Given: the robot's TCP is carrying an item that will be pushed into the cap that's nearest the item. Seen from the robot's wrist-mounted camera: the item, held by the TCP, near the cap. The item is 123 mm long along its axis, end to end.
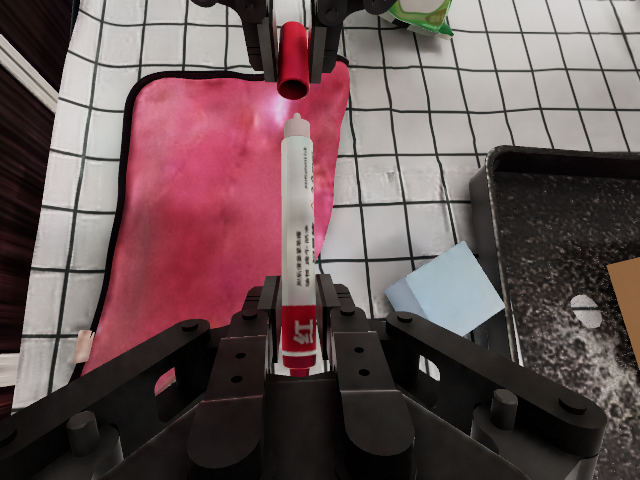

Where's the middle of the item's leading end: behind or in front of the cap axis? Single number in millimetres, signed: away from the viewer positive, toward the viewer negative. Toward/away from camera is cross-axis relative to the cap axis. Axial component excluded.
0
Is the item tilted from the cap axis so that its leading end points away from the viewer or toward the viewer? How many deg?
6.2° toward
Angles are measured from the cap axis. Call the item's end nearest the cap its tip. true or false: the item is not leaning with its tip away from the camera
true
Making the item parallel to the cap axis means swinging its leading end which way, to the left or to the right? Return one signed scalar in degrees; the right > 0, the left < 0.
0.5
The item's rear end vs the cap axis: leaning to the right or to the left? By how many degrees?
0.5° right
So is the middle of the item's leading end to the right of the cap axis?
yes
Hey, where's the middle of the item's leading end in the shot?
(296, 113)
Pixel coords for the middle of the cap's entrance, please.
(293, 89)
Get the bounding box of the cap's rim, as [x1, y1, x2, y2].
[279, 79, 307, 99]
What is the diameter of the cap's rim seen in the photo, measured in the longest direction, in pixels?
28
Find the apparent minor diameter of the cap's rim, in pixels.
19
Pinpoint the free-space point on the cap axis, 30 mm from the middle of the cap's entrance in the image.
(293, 142)
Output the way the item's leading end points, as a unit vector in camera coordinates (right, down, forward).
[-0.02, -0.99, 0.16]
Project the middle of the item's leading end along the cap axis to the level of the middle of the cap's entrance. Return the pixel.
(296, 90)
